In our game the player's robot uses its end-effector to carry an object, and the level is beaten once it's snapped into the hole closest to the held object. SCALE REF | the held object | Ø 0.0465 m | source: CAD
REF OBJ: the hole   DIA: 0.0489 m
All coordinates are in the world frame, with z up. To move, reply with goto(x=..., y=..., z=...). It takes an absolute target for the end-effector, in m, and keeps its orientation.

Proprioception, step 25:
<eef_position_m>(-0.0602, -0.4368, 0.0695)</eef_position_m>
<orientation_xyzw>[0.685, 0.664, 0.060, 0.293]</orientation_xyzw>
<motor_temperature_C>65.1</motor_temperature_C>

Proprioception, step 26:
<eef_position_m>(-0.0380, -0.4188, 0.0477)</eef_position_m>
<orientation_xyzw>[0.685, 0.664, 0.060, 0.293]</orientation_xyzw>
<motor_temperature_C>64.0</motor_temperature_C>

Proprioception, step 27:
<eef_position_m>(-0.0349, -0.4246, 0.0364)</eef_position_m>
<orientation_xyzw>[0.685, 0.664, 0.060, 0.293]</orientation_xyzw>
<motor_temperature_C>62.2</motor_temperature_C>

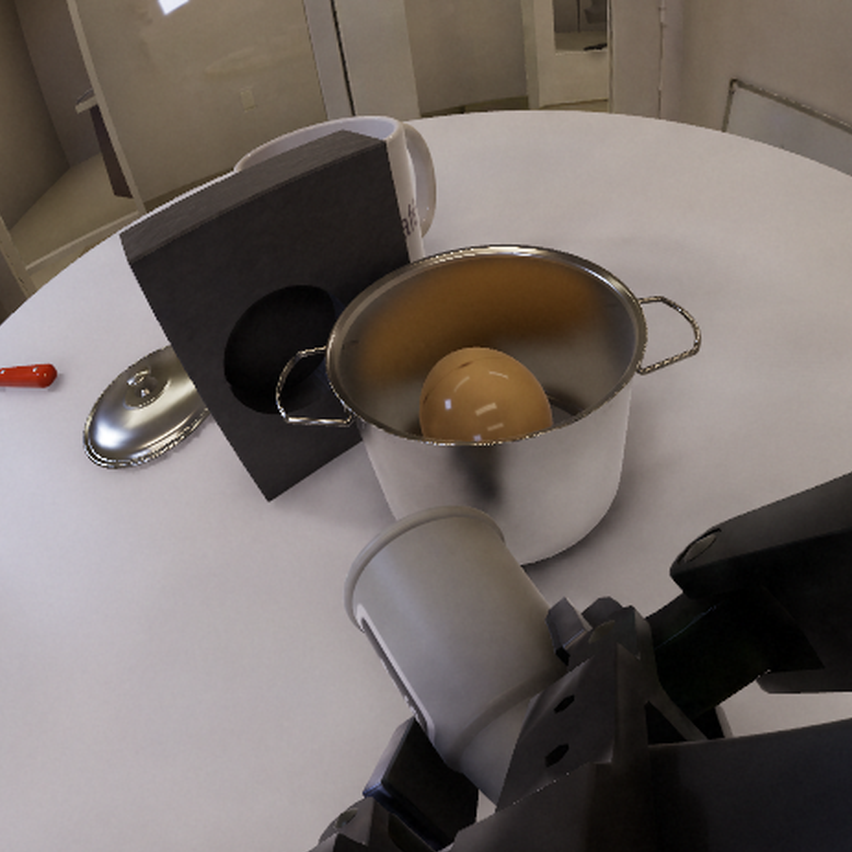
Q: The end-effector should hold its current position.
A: goto(x=-0.0349, y=-0.4246, z=0.0364)

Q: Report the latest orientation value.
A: [0.685, 0.664, 0.060, 0.293]
